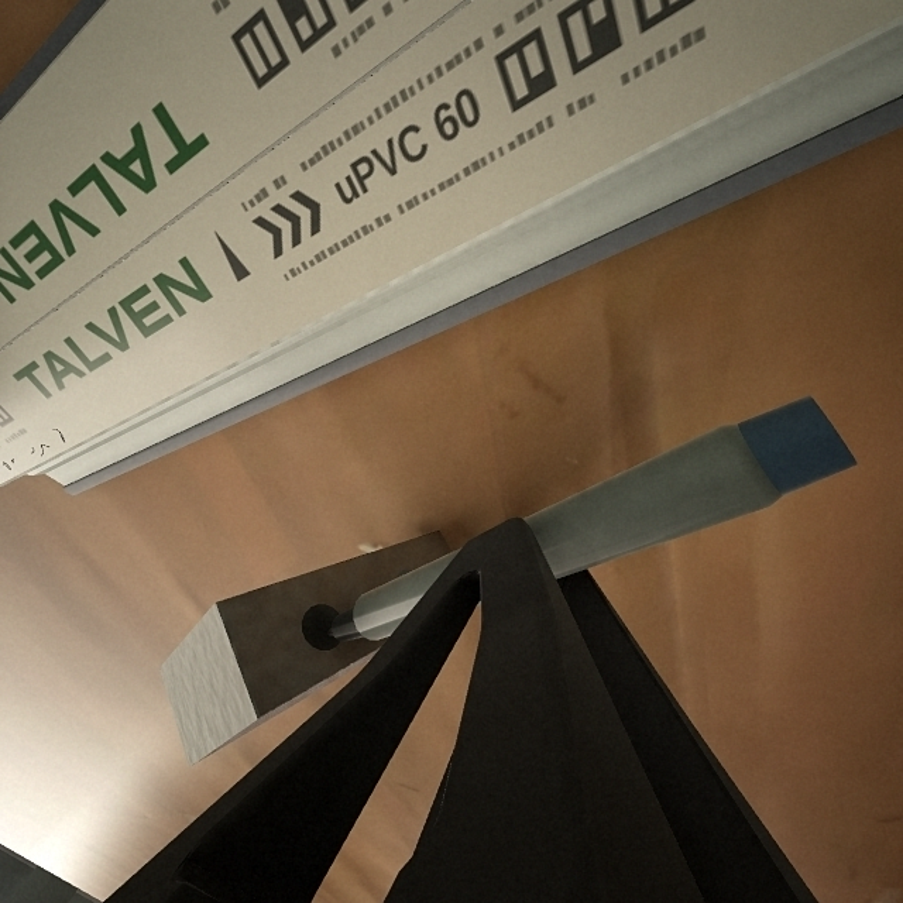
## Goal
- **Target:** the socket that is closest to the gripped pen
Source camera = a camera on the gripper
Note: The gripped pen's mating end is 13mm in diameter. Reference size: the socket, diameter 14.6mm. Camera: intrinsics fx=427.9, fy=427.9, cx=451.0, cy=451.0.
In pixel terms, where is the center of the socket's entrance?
[323, 626]

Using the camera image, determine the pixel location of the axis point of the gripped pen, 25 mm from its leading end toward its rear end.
[375, 614]

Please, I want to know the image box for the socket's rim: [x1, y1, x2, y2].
[301, 604, 344, 650]

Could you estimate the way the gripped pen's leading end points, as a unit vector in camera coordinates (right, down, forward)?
[-0.68, 0.45, 0.58]

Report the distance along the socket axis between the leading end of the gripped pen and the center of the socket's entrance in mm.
1 mm

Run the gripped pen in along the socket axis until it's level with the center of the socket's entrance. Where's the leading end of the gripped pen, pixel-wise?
[327, 634]

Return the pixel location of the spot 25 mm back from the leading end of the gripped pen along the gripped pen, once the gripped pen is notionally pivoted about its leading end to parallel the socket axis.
[372, 599]

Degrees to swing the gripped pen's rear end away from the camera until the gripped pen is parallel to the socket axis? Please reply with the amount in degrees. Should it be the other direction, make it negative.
5

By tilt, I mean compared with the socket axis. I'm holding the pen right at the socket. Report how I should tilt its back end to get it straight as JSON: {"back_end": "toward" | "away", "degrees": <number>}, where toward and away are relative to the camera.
{"back_end": "away", "degrees": 5}

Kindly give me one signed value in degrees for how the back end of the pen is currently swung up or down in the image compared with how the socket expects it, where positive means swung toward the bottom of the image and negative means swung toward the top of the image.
+9°

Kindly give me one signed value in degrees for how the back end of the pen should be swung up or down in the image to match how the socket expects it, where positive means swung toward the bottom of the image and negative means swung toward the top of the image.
-9°
